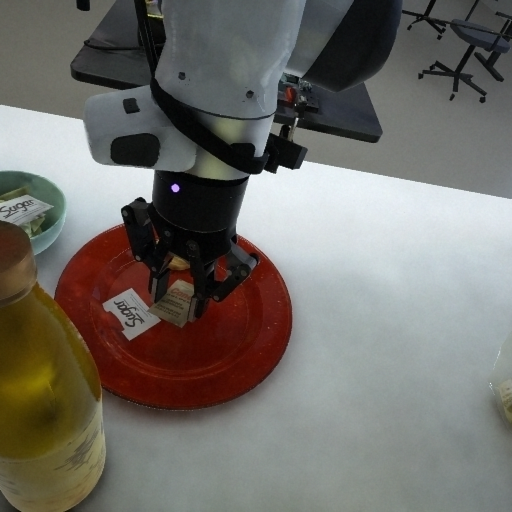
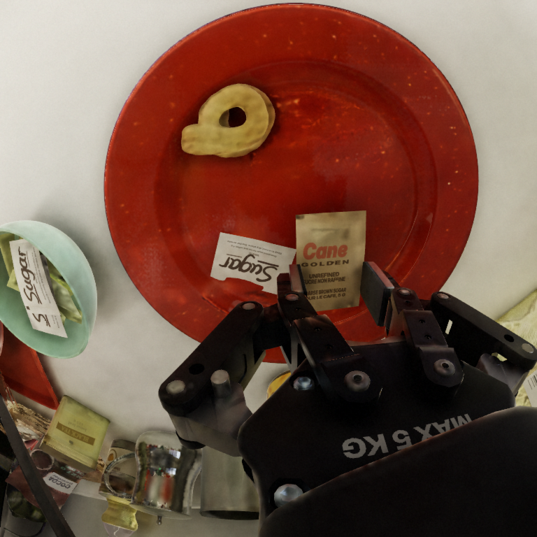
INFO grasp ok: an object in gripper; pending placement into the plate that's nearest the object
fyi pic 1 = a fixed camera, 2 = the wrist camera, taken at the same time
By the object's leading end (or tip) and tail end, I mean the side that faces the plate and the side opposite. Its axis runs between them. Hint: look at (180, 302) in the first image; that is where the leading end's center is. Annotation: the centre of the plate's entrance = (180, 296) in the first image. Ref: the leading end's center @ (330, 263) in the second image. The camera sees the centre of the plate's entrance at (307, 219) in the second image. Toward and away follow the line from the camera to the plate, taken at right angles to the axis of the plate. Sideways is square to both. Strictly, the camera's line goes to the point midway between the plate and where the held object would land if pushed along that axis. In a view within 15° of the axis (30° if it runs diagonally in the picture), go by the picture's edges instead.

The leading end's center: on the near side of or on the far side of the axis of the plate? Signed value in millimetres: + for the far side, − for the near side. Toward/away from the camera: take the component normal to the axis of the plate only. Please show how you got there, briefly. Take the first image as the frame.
The first image: leading end at (180, 302), plate at (180, 296)
The second image: leading end at (330, 263), plate at (307, 219)
Let g be the gap along the axis, d the offset away from the first image's camera, and s the offset to the right in the first image
s ≈ 1.1 mm
In the first image it looks -5.8 mm out along the axis: 0.6 g + 0.8 d = -5.8
In the second image it looks 28.4 mm out along the axis: 0.38 g - 0.92 d + 0.01 s = 28.4
Solving: g = 20.3 mm, d = -22.5 mm
So: -22.5

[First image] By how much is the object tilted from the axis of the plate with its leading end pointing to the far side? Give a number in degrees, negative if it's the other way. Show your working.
Leading end at (180, 302)
10 mm back along its center line: (181, 295)
If it were straight, that would be at (181, 296)
The difference has a component of 1.1 px to the far side
At about 0.77 px/mm, that's 1.1 / 0.77 = 1.4 mm
Its tail end leans asin(1.4 / 10) = 8° that way, so its leading end points to the near side
So: -8
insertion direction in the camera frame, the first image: [-0.23, 0.66, 0.71]
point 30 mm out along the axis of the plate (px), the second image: (317, 240)
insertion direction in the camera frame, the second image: [-0.04, -0.50, 0.86]
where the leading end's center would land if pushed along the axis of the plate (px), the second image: (323, 248)
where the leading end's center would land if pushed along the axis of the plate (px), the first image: (178, 312)
